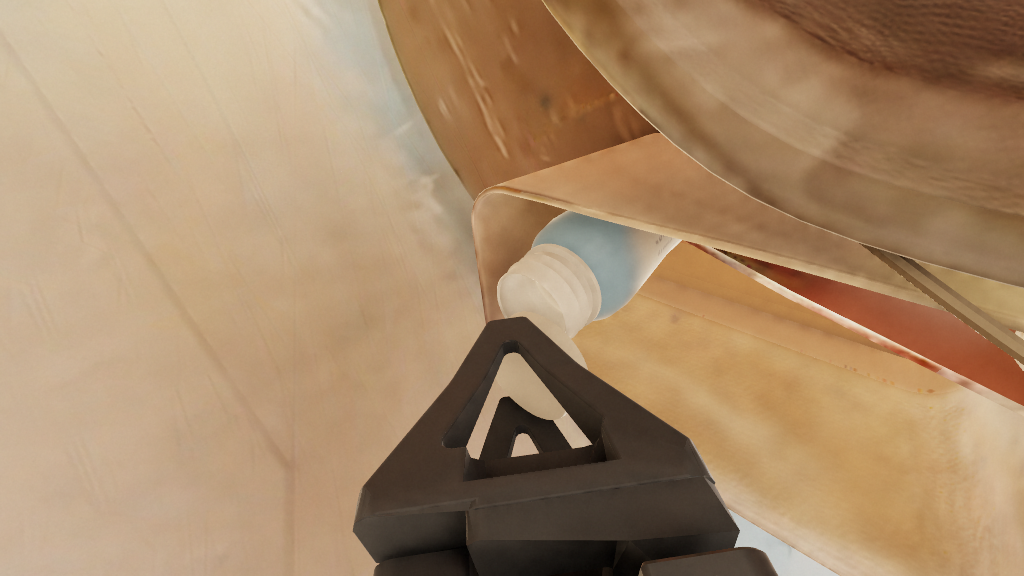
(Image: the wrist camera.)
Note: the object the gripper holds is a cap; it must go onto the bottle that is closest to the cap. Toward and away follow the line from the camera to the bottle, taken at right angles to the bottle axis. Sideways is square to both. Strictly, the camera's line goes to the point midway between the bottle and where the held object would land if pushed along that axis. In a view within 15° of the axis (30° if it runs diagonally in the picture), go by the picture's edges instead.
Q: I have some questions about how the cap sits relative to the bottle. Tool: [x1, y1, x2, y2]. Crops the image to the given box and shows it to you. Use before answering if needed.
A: [430, 230, 680, 480]
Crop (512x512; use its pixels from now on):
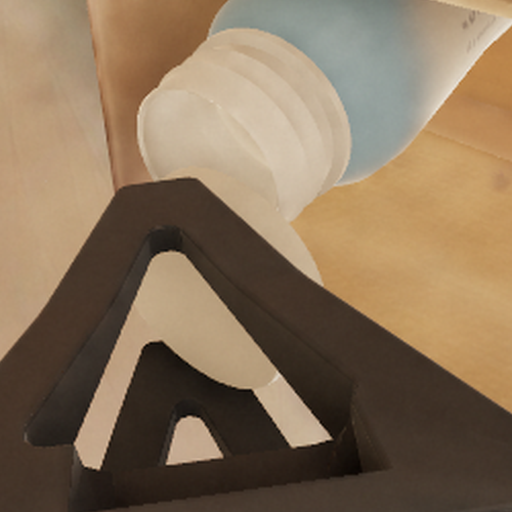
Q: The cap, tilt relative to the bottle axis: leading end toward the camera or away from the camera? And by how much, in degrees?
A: Toward, 2°
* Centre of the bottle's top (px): (203,168)
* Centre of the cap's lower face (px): (235,257)
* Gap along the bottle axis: 2.2 mm
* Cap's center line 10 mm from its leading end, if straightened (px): (202,288)
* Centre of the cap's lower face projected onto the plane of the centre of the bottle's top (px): (241,250)
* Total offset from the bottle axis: 18.6 mm
